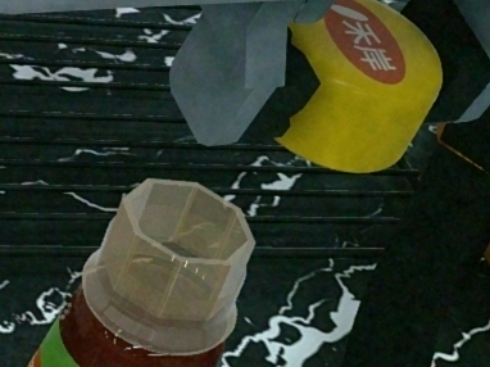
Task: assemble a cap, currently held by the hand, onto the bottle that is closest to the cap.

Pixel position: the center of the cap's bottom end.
(324, 112)
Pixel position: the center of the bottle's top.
(188, 221)
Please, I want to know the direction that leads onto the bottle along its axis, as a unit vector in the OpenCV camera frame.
[-0.25, 0.76, 0.60]
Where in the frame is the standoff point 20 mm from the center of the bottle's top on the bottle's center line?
(223, 134)
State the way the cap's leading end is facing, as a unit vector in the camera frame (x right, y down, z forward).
[-0.29, 0.69, 0.66]
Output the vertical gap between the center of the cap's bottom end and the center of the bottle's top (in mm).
28.1
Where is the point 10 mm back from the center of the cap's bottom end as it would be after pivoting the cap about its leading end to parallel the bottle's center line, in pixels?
(344, 66)
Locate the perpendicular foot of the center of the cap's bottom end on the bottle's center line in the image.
(237, 97)
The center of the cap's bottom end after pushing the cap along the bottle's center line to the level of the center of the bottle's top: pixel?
(271, 233)
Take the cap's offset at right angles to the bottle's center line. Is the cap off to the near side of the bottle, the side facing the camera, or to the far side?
far
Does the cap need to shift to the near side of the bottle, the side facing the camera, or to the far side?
near
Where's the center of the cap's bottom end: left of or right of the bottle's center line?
right
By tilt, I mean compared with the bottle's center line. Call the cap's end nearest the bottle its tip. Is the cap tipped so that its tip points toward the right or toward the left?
Its tip points toward the left.
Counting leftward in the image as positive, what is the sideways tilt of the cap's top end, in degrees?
-4°
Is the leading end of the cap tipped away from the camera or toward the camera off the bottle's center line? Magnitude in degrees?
4° away
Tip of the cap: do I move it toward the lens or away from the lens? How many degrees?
Toward the lens, 4°
